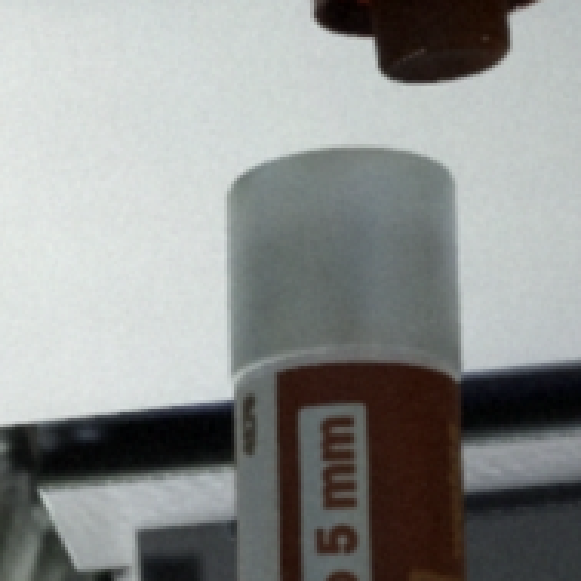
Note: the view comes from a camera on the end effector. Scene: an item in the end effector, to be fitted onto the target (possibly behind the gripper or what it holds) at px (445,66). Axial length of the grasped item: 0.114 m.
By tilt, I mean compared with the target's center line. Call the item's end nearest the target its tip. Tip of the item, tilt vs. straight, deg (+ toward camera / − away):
-9°
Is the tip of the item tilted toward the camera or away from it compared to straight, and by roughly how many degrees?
Away from the camera, 9°
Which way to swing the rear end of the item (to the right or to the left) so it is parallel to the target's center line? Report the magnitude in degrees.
Right, 4 degrees
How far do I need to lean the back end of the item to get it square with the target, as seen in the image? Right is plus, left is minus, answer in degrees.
4°
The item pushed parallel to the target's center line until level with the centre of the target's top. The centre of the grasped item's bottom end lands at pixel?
(329, 97)
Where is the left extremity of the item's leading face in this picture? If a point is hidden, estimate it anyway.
(227, 198)
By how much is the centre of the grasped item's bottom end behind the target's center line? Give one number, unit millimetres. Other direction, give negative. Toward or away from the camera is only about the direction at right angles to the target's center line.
3.7
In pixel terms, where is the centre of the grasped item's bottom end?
(339, 189)
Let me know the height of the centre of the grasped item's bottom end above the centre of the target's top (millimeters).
7.4 mm
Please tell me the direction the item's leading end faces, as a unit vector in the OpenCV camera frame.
[0.01, -0.98, 0.18]
